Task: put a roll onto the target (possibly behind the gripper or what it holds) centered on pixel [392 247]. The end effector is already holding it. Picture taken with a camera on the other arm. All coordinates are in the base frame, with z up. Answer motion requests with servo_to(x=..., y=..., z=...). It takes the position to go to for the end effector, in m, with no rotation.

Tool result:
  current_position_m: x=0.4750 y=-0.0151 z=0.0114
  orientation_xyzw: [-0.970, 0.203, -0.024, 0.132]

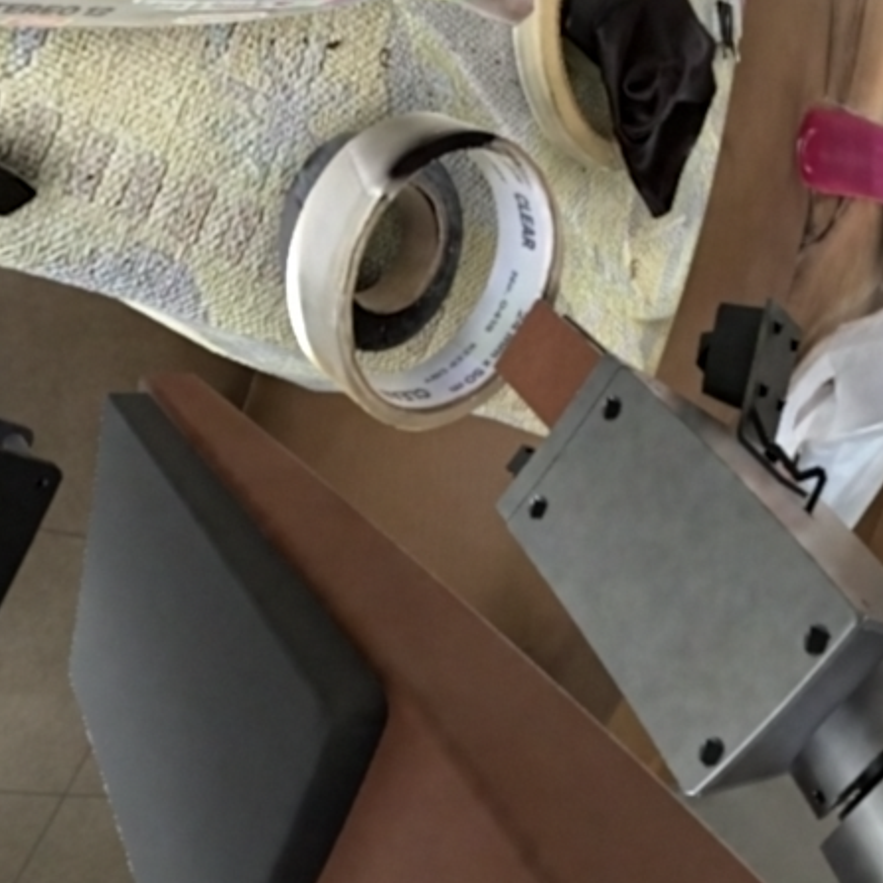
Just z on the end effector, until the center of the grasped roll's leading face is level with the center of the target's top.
servo_to(x=0.4750, y=-0.0151, z=0.0032)
